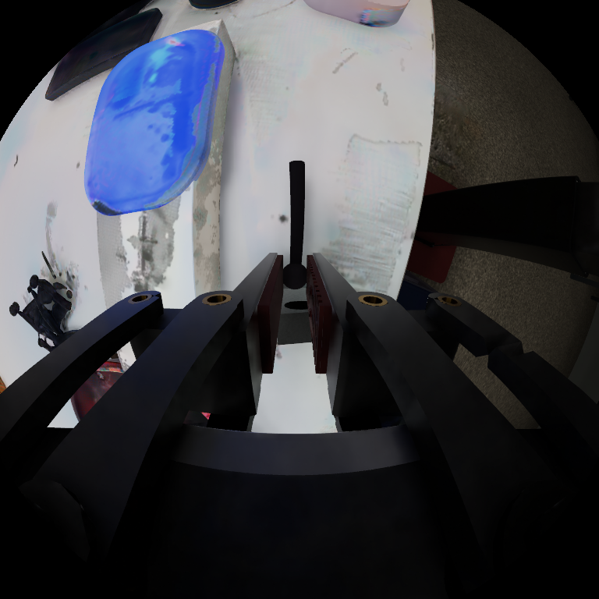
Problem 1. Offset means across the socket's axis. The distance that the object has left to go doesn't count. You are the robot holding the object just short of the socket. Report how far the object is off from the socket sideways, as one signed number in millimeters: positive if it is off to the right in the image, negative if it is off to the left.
-3.4 mm
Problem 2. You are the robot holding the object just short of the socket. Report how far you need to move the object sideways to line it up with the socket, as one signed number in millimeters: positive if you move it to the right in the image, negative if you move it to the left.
+3.4 mm
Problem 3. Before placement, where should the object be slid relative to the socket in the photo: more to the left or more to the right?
It should be slid more to the right.
